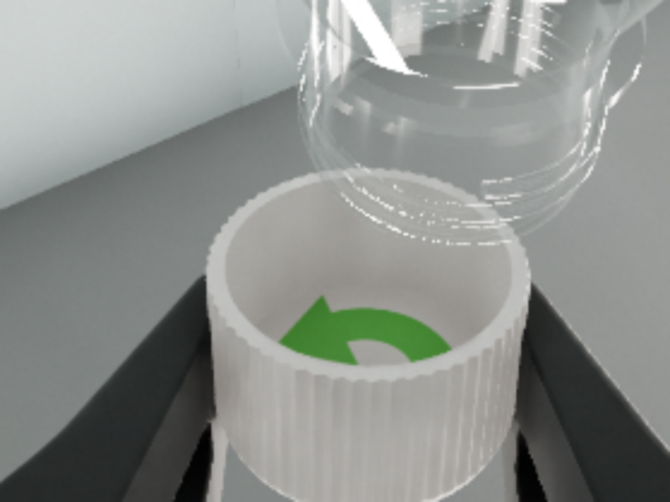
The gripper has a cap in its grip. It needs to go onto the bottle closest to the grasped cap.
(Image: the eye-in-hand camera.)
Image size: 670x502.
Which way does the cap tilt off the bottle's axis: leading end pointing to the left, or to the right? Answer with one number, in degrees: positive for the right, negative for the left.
-1

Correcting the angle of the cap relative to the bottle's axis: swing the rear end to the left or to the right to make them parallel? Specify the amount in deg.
Left, 1°

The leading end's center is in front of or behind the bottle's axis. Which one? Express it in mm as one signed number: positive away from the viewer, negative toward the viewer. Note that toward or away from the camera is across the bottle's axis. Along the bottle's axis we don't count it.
-9.0

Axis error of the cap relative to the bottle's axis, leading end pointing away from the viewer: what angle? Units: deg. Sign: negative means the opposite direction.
+15

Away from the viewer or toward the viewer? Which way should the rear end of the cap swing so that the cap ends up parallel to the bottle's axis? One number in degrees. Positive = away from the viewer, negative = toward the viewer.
+15

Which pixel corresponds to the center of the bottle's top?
[446, 137]

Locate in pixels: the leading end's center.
[368, 258]

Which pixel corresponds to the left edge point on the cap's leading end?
[210, 247]

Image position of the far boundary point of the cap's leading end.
[380, 167]

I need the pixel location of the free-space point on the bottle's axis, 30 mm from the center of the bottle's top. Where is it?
[428, 311]

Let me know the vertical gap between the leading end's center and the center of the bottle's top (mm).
8.4 mm

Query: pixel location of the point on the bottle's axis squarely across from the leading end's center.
[440, 192]
